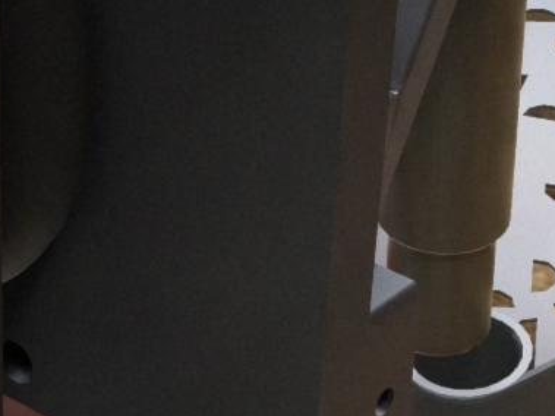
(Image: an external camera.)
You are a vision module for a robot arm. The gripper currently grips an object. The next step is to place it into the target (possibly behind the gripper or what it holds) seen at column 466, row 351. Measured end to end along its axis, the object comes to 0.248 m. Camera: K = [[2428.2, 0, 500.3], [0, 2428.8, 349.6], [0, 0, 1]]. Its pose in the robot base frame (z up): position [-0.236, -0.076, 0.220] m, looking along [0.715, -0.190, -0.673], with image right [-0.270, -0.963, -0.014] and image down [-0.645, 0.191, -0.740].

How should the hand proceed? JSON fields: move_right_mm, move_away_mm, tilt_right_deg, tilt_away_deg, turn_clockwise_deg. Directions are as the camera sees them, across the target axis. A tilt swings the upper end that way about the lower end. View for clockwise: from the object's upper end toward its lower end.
{"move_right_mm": 3.6, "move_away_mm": -1.4, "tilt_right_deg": -4, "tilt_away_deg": -4, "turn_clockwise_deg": 0}

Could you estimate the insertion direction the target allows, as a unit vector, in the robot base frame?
[0.00, 0.00, -1.00]

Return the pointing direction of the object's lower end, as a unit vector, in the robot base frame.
[-0.06, 0.09, -0.99]
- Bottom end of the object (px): (437, 326)
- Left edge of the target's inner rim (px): (411, 353)
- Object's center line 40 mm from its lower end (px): (451, 57)
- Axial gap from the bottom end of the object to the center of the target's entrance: 3.2 mm
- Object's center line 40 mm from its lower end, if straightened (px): (426, 71)
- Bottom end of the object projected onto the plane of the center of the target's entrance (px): (438, 344)
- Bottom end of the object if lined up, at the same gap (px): (465, 332)
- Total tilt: 6°
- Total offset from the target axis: 3.9 mm
